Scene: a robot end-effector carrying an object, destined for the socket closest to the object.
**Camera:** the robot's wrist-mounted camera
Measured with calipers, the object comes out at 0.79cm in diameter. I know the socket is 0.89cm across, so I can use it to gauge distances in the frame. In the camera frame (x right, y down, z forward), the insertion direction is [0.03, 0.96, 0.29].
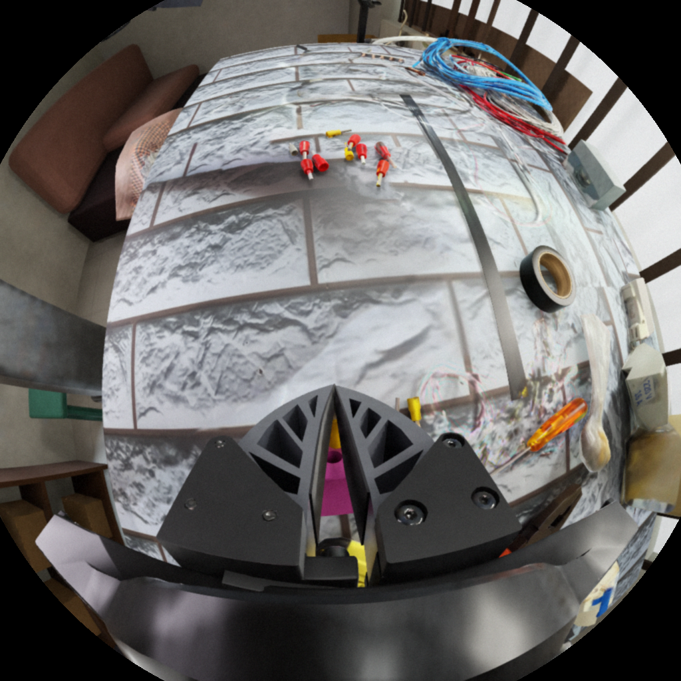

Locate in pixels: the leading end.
(336, 443)
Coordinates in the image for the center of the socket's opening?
(332, 456)
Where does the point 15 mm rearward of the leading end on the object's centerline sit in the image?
(334, 419)
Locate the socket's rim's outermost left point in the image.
(323, 457)
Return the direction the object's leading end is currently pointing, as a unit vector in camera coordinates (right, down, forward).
[0.04, 0.96, 0.29]
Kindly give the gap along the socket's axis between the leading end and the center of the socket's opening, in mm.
0.8
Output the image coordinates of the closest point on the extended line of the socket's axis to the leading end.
(332, 455)
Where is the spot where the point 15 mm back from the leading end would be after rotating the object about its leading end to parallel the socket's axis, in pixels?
(335, 419)
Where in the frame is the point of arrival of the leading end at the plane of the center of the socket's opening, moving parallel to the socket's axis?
(336, 445)
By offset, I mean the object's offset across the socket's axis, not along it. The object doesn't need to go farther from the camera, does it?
No, it doesn't.
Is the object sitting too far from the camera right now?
Yes
